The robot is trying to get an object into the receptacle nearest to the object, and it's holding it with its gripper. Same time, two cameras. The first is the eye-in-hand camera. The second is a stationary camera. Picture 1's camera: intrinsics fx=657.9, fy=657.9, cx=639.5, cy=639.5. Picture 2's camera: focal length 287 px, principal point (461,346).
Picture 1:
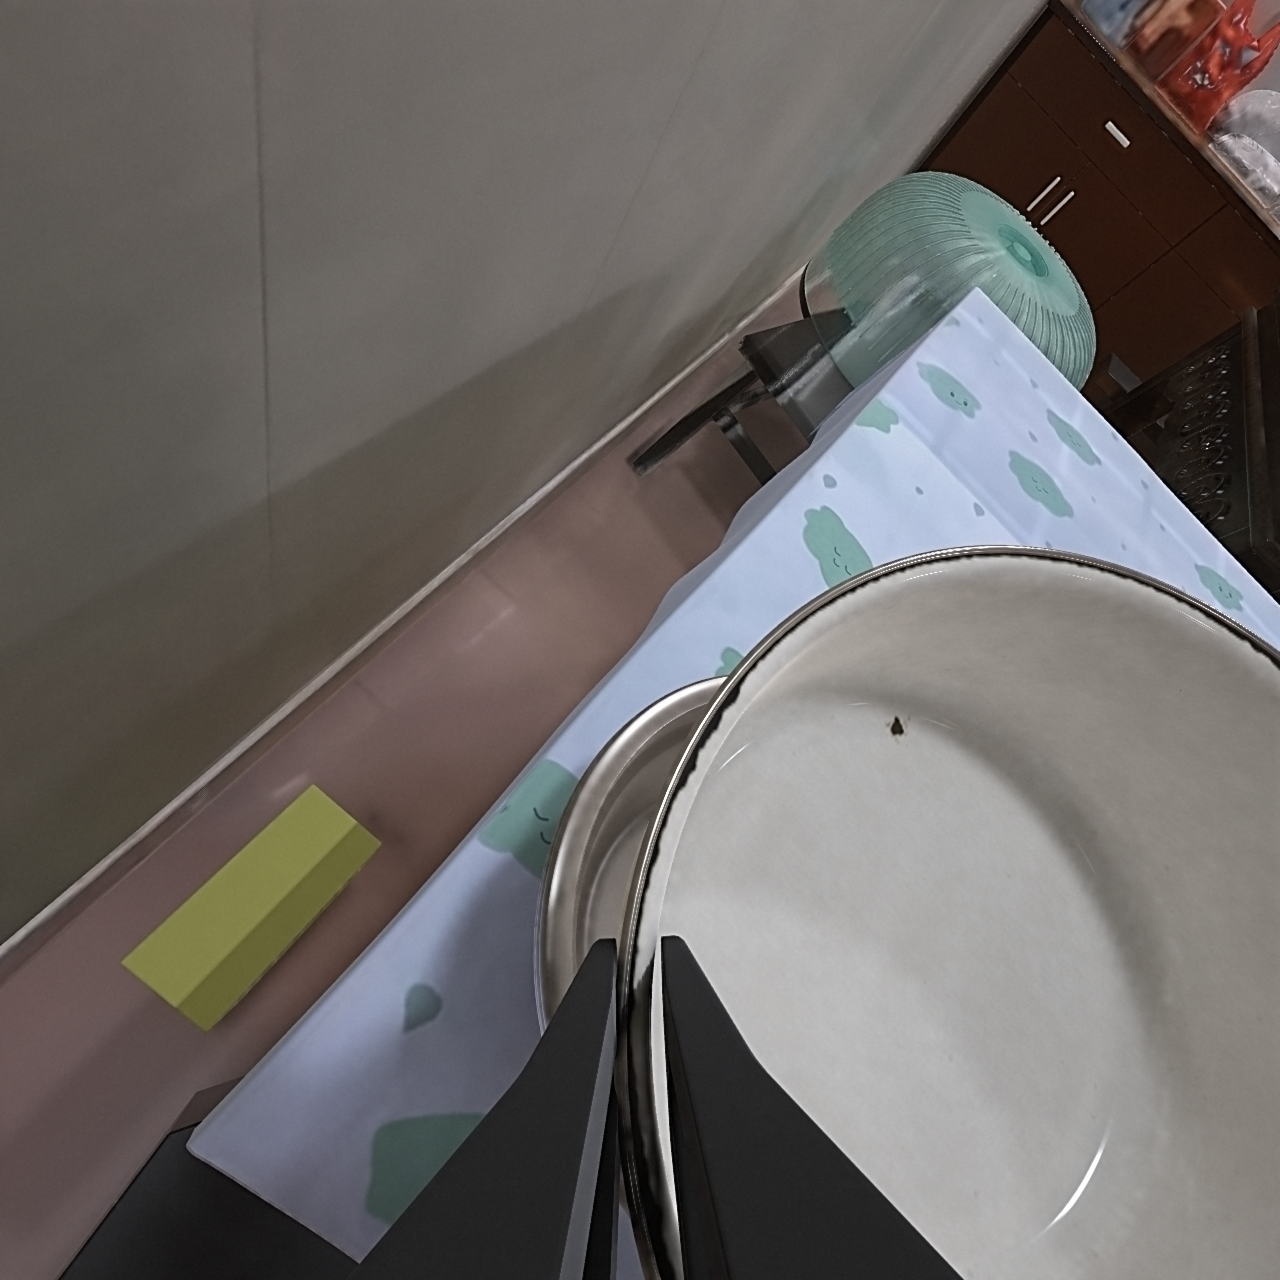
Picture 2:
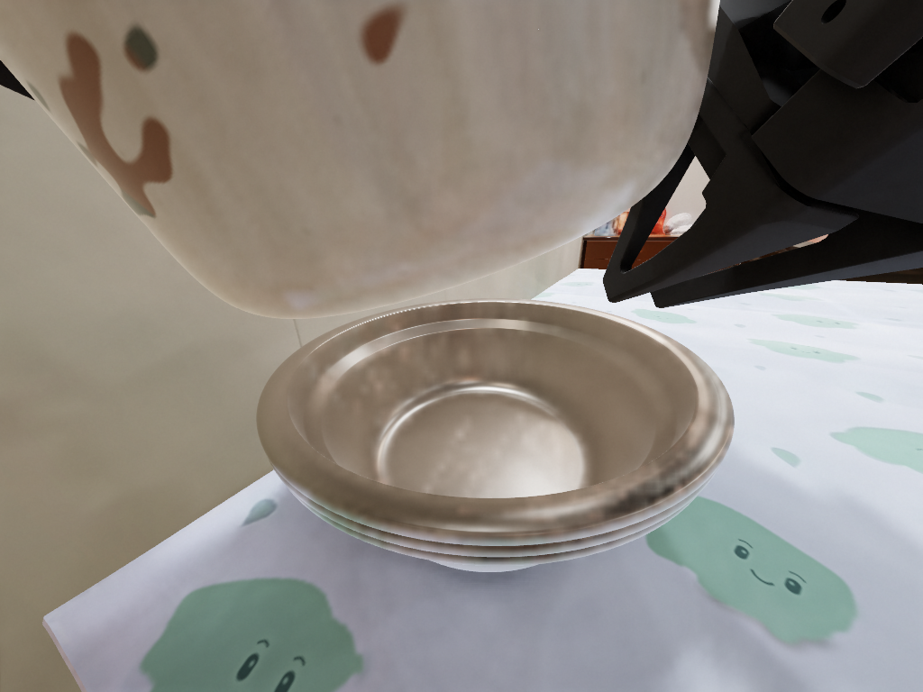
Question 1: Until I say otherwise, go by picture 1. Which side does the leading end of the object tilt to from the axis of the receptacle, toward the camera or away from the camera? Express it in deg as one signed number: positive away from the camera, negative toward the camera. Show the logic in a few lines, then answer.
If it were straight, the object would be seen about 45° from end-on
It's seen about 30° from end-on
Its rear end leans 45 - 30 = 15° toward the camera, so its leading end points away from the camera
=> 15

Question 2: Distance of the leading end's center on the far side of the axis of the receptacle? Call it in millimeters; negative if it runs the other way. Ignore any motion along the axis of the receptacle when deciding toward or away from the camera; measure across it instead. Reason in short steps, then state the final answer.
Picture 1: leading end at (893,961), receptacle at (808,932)
Picture 2: leading end at (446,237), receptacle at (479,344)
Let g be the gap along the axis, d the offset away from picture 1's camera, and s the offset downward in picture 1
s ≈ 7.5 mm
In picture 1 it looks 19.9 mm out along the axis: 0.63 g + 0.78 d - 0.02 s = 19.9
In picture 2 it looks 41.1 mm out along the axis: 0.92 g + 0.06 d - 0.39 s = 41.1
Solving: g = 48.7 mm, d = -13.7 mm
=> -13.7

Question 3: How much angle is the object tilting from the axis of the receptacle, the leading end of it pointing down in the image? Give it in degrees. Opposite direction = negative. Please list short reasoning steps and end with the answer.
Leading end at (893,961)
50 mm back along its center line: (1040,994)
If it were straight, that would be at (1089,963)
The difference has a component of 30.2 px down in the image
At about 6.24 px/mm, that's 30.2 / 6.24 = 4.8 mm
Its rear end leans asin(4.8 / 50) = 6° that way, so its leading end points up in the image
=> -6
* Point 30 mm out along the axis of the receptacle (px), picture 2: (478,281)
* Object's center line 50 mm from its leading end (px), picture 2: (392,67)
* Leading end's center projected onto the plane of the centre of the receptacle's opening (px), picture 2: (452,353)
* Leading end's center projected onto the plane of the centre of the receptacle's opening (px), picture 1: (776,959)
